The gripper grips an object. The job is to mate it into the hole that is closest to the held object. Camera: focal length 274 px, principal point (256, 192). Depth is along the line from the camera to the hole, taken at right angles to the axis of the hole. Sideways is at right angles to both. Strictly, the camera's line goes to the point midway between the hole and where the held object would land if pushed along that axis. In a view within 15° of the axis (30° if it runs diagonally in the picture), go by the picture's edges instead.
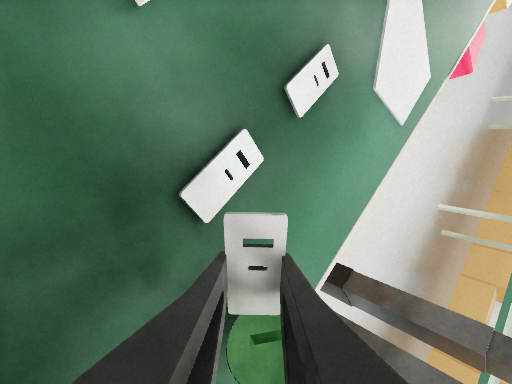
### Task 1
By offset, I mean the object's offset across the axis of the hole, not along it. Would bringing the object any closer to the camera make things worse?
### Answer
No

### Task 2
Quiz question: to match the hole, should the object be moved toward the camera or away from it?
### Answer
Toward it

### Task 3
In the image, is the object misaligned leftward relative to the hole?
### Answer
Yes

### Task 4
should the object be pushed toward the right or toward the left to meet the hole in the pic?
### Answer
toward the right

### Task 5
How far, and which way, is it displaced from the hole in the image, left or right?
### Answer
4.1 mm left

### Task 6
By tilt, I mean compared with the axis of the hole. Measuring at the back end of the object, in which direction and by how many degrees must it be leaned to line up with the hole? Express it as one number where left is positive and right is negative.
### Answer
+18°

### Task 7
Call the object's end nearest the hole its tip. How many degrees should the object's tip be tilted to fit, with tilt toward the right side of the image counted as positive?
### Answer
18°
